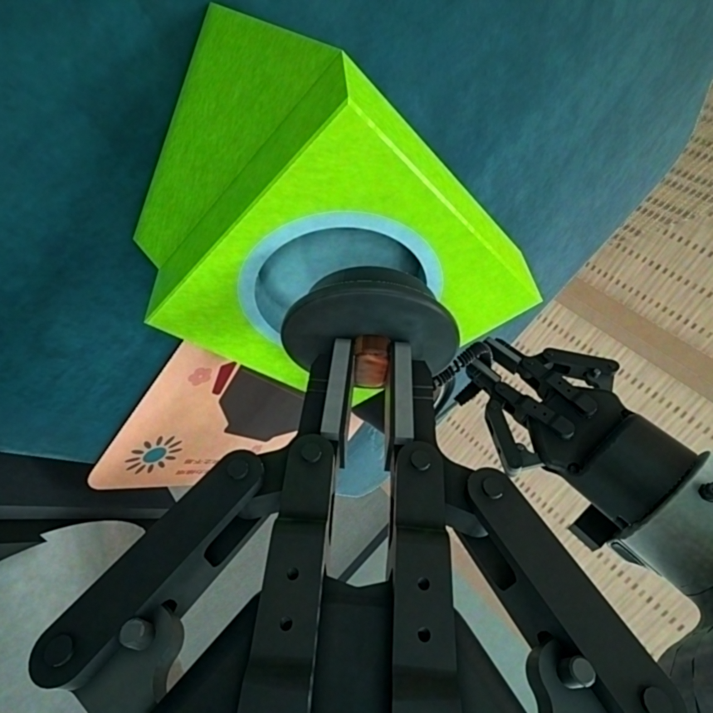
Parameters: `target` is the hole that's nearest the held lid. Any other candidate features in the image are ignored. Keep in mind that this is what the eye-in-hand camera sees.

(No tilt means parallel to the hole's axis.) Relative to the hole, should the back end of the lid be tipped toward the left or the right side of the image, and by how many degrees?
Toward the right side, 8 degrees

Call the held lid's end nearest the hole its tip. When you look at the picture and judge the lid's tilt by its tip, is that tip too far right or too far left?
The tip is too far right.

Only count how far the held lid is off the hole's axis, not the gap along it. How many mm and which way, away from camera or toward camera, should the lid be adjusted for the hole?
3.6 mm toward the camera.

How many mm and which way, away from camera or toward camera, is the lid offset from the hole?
3.6 mm away from the camera.

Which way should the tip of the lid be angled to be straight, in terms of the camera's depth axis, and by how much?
Away from the camera, 4°

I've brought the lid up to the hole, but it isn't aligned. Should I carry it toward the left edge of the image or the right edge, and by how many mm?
The left edge, 10.2 mm

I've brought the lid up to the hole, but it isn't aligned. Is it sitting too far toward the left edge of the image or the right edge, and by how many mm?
The right edge, 10.2 mm

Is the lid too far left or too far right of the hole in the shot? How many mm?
Right, 10.2 mm
